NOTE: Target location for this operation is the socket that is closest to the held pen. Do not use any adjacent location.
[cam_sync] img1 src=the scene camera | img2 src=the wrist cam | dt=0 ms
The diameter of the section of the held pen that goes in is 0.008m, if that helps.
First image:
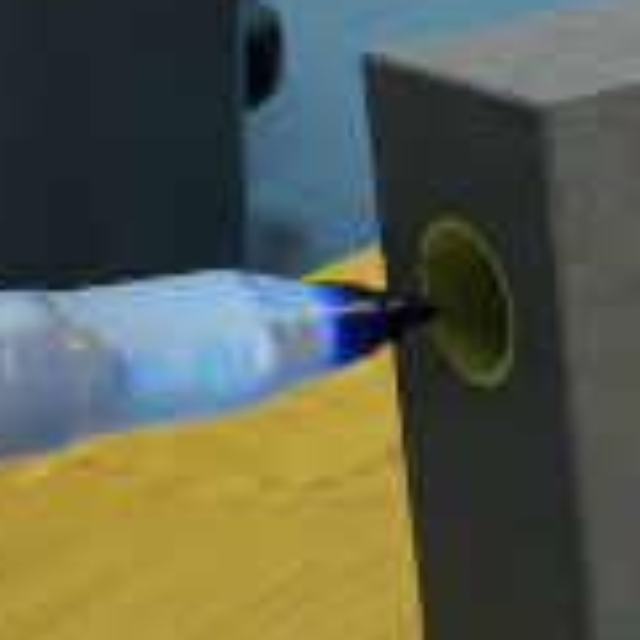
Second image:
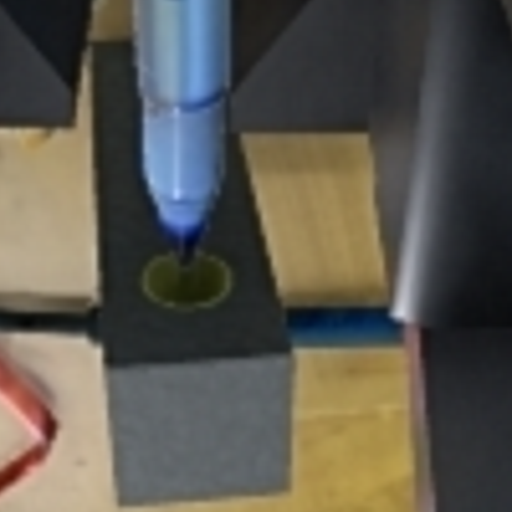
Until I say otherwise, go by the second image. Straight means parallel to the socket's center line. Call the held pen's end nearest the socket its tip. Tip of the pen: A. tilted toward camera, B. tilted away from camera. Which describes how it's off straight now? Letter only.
B

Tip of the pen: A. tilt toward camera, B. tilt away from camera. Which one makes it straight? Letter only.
A

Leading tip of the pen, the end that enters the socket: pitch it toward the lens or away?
Toward the lens
